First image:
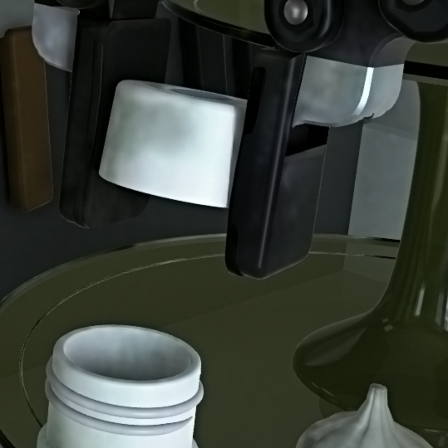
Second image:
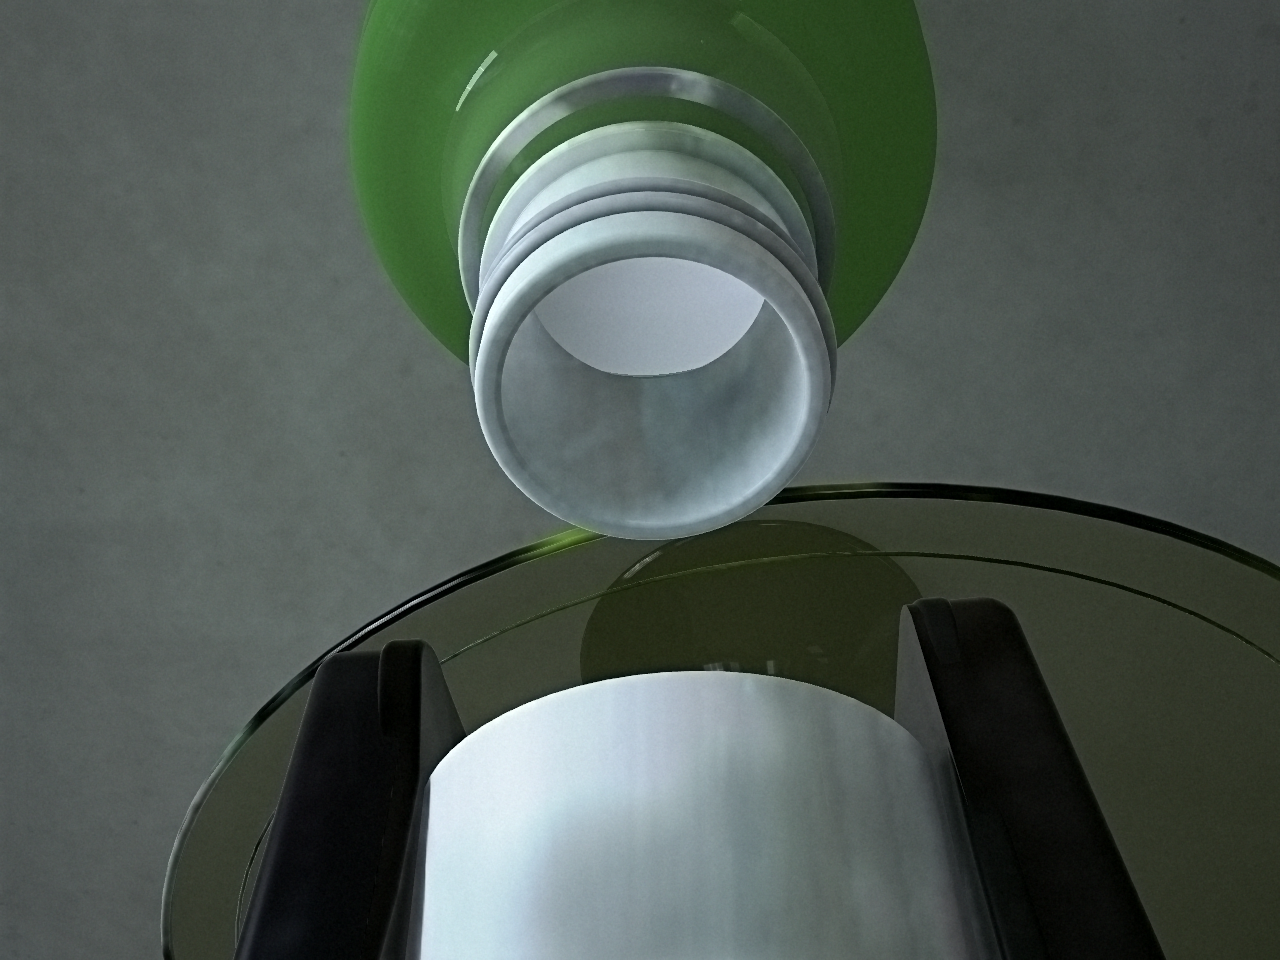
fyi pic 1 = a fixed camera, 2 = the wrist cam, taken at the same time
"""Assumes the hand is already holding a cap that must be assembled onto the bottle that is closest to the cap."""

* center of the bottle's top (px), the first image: (127, 352)
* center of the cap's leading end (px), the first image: (182, 189)
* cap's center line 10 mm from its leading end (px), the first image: (193, 133)
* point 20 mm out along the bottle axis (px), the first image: (137, 243)
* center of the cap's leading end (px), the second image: (679, 822)
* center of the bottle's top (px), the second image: (653, 402)
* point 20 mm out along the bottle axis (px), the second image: (663, 578)
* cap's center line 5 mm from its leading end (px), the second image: (684, 905)
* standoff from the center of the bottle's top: 27.2 mm
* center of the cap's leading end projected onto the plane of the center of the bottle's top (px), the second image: (662, 539)
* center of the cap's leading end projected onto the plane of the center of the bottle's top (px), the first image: (168, 333)
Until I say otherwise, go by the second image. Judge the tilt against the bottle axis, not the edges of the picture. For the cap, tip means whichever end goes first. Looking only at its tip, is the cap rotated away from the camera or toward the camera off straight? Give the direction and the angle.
Toward the camera, 10°
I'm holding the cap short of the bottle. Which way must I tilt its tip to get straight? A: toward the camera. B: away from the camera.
B
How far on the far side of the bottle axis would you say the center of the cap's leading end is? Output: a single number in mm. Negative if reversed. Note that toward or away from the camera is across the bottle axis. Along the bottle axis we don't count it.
+12.4
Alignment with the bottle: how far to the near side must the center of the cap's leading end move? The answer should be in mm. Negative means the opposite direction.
+12.4
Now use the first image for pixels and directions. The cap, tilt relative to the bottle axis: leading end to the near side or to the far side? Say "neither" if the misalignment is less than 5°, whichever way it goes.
near side
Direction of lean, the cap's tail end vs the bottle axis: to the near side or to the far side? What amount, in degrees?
9° to the far side
